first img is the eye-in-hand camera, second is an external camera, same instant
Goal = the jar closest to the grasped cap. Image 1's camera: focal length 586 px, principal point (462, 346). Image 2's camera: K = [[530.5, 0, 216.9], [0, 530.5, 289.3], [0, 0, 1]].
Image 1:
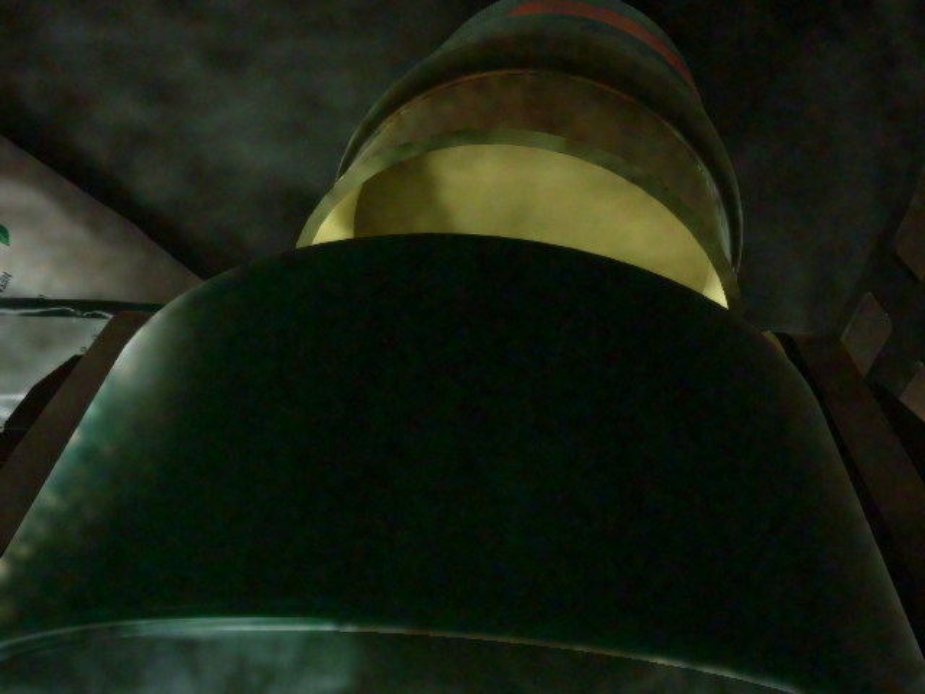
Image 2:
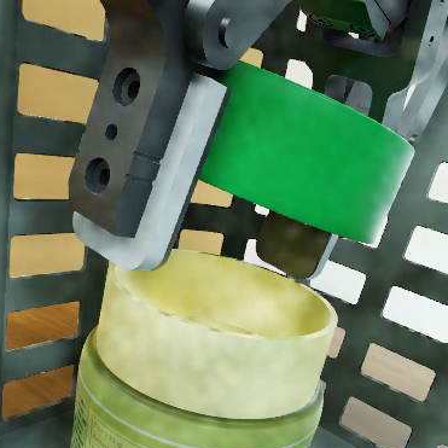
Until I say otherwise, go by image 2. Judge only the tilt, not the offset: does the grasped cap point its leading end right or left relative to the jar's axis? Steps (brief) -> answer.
Leading end at (245, 187)
20 mm back along its center line: (277, 109)
If it were straight, that would be at (265, 105)
The difference has a component of 13.2 px right
At about 4.18 px/mm, that's 13.2 / 4.18 = 3.2 mm
Its rear end leans asin(3.2 / 20) = 9° that way, so its leading end points left
Final answer: Left
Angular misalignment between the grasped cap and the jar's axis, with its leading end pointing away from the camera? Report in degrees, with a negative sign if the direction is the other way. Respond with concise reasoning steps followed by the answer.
If it were straight, the grasped cap would be seen about 82° from end-on
It's seen about 87° from end-on
Its rear end leans 87 - 82 = 5° away from the camera, so its leading end points toward the camera
Final answer: -5
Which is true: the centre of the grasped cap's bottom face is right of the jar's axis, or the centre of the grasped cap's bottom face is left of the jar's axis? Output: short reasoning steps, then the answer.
Leading end at (245, 187), jar at (224, 286)
Gap along the axis ≈ 26.6 mm
Pushed straight on, it lands at (221, 286)
Its miss has a component of 2.7 px left
Scale that way ≈ 3.76 px/mm
Offset = 2.7 / 3.76 = 0.7 mm
Final answer: Left
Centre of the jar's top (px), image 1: (500, 353)
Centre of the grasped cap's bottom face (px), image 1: (457, 512)
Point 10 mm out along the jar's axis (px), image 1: (488, 404)
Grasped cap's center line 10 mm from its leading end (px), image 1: (450, 612)
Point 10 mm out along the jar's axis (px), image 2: (233, 251)
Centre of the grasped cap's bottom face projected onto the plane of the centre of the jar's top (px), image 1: (498, 349)
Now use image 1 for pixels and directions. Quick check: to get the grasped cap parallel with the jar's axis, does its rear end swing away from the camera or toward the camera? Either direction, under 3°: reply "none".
Toward
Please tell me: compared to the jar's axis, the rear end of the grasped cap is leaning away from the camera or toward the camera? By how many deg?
4° away
